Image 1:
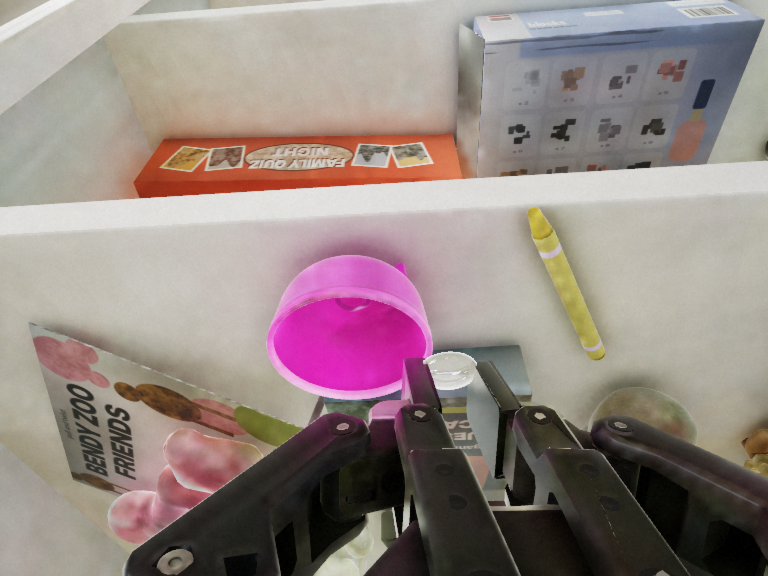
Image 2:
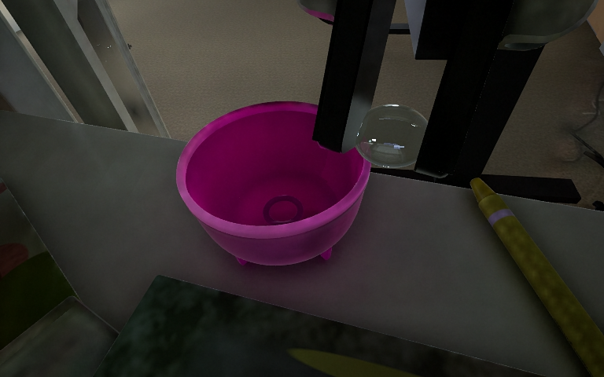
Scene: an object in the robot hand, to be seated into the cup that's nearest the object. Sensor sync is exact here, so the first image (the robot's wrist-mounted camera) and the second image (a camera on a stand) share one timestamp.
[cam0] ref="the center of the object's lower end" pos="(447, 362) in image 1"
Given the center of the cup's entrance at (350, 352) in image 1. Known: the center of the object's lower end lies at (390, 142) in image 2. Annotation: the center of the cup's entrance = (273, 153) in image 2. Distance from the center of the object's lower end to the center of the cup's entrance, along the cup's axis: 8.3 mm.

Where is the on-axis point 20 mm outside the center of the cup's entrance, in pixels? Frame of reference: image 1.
(347, 400)

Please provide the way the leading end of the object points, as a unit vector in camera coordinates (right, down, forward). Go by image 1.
[-0.02, -0.81, 0.59]

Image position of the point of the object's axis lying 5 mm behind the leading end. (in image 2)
(392, 129)

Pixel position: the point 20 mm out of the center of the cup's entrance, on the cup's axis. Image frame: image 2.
(263, 95)

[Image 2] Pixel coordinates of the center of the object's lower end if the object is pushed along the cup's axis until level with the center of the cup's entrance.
(386, 165)

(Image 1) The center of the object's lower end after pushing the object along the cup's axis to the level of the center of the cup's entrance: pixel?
(445, 343)

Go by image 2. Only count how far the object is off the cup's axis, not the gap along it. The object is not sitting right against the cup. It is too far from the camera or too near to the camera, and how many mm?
Too near to the camera, by 6.7 mm.

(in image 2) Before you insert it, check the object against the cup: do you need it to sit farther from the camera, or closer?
Farther

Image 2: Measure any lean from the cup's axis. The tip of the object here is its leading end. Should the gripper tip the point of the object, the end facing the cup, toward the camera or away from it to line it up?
Toward the camera

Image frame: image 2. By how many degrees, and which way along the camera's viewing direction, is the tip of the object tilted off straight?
11° away from the camera

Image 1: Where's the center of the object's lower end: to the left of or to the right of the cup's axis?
Right

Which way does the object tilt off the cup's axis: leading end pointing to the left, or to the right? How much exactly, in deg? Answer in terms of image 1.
Left, 1 degree
